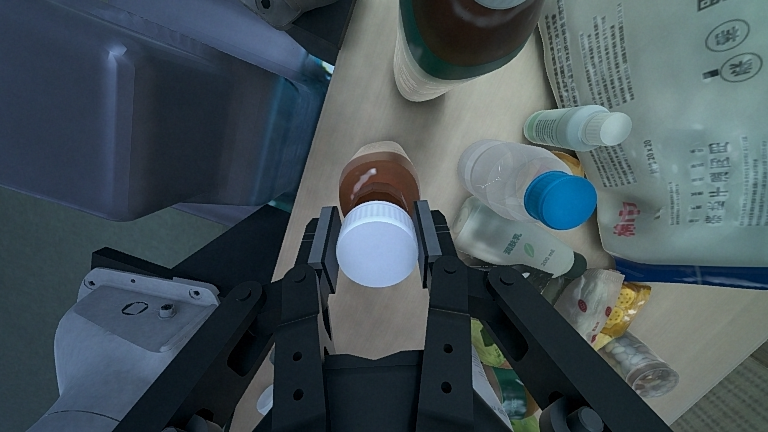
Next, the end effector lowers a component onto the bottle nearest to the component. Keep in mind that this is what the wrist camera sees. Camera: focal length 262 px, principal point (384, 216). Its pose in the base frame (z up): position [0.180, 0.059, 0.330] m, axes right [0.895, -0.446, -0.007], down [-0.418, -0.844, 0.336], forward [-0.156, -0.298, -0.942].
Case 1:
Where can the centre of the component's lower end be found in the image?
(377, 233)
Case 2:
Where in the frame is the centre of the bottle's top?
(378, 218)
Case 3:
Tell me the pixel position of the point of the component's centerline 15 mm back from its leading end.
(377, 249)
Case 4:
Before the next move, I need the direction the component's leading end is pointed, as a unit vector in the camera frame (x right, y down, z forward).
[-0.01, -0.46, 0.89]
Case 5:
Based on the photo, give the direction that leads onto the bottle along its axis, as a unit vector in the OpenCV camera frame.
[0.01, -0.34, 0.94]
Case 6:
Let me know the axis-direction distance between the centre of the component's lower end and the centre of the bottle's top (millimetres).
5.8 mm
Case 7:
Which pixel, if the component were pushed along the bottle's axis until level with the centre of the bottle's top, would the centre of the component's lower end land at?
(378, 228)
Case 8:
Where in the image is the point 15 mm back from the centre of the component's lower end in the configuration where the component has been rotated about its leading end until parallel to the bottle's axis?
(377, 245)
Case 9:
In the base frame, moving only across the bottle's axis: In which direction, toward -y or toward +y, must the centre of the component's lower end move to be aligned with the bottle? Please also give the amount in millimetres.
+y, 5.5 mm
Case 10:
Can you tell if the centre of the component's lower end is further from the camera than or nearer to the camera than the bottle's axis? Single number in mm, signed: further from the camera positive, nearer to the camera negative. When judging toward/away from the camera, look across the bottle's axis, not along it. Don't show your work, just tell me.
6.2
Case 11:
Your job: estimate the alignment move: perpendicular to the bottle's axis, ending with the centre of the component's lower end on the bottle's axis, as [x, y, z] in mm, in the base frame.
[2.8, 5.5, 0.0]
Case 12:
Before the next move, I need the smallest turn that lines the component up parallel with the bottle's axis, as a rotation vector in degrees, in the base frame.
[-7, 3, 0]
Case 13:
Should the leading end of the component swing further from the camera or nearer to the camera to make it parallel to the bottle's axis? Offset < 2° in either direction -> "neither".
further
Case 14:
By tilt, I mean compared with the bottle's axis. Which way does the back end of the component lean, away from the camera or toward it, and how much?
Away from the camera, 7 degrees.
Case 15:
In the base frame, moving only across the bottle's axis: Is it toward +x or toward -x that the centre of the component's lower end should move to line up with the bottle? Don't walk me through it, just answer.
+x
